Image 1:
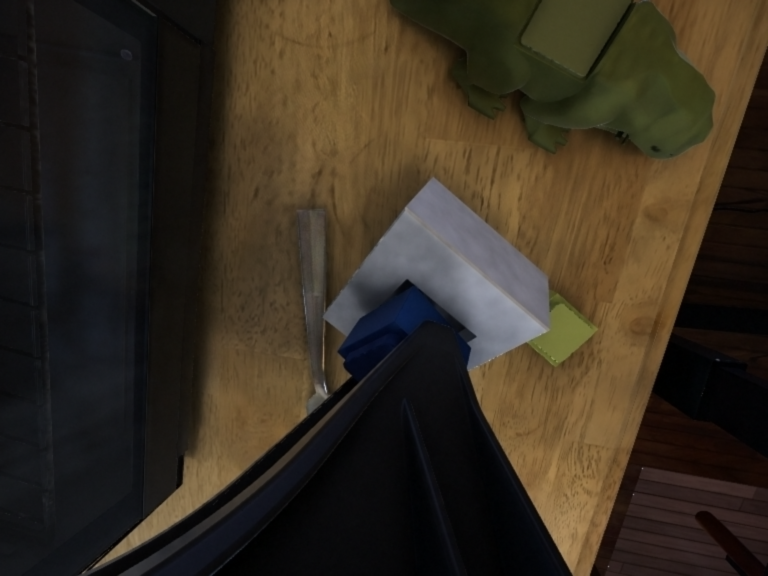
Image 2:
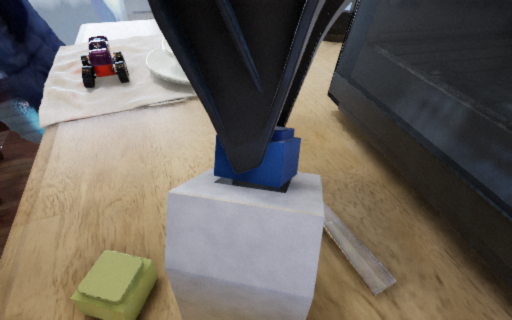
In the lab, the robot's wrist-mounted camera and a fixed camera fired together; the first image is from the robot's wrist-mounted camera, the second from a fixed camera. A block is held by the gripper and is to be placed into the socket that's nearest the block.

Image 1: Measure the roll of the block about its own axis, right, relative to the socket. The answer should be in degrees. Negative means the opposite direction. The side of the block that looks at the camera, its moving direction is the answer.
10
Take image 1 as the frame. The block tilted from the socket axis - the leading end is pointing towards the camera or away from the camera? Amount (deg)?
0 deg
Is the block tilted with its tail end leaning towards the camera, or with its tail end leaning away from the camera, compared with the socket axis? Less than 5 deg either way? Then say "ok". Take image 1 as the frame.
ok
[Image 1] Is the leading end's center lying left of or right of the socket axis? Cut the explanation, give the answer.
left
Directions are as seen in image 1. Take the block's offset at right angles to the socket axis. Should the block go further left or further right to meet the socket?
right
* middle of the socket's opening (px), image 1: (415, 328)
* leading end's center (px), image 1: (412, 332)
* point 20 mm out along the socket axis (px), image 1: (397, 367)
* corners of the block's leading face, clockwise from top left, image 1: (359, 318), (414, 284), (472, 348), (410, 369)
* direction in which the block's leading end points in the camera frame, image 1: [0.37, -0.56, 0.74]
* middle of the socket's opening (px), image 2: (256, 179)
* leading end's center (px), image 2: (257, 175)
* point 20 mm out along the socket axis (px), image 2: (260, 139)
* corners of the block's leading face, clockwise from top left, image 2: (213, 175), (241, 165), (297, 174), (279, 188)
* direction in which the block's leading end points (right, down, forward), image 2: [-0.08, 0.98, 0.18]
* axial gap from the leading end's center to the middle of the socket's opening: 2.3 mm
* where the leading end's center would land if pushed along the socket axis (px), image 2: (257, 179)
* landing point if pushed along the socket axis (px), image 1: (414, 328)
